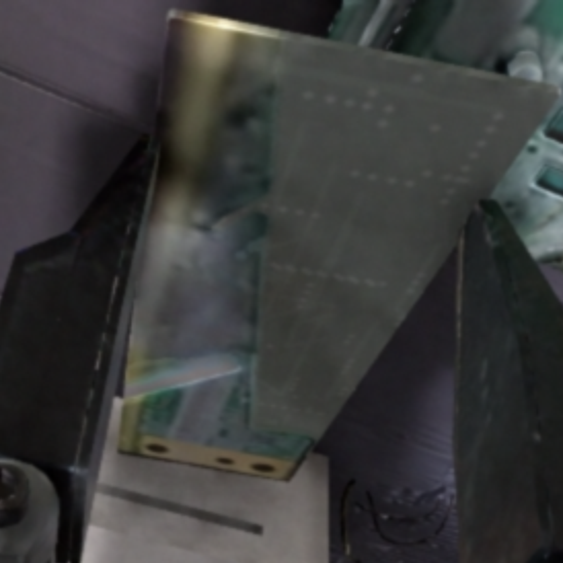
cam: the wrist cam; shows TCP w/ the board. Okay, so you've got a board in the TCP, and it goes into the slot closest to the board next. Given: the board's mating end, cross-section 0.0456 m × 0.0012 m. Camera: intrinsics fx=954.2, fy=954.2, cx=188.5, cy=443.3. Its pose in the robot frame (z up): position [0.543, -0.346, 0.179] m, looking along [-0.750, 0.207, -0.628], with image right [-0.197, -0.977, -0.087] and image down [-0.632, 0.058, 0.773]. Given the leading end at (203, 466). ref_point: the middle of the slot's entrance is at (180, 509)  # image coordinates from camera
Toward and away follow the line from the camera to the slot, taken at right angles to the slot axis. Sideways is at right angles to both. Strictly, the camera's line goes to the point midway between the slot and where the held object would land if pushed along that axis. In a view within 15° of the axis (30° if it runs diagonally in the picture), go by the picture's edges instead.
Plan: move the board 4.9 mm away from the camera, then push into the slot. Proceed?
Not yet. That move goes the wrong way. Swing the board's back end 3° right and 21° away from the camera, pivoting on its leading end. Move the board 4.9 mm toward the camera. Then slide it straight in.
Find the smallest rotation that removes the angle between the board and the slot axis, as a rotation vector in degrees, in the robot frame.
[9, 16, -10]
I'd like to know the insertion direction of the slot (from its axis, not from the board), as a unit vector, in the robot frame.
[-0.87, 0.49, 0.00]
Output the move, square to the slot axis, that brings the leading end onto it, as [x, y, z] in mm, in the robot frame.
[0.7, 1.1, 4.8]
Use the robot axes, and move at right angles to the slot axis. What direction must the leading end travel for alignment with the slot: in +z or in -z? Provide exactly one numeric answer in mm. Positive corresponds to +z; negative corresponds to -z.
4.8
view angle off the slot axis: 37°
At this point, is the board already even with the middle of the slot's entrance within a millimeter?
no
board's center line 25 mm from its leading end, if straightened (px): (237, 407)
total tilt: 21°
